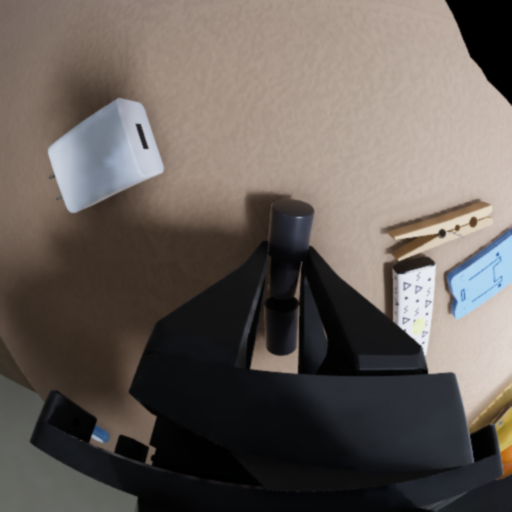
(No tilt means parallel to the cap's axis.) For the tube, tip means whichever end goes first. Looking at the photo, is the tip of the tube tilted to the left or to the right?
To the left.

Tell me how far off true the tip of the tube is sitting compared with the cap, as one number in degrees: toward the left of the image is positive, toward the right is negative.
6°

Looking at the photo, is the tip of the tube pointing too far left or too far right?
It's pointing too far left.

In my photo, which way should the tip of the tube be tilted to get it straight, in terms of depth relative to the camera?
Toward the camera

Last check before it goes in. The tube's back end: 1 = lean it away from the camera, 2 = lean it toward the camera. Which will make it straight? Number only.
1

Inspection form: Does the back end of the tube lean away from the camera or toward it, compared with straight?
The back end leans 10° toward the camera.
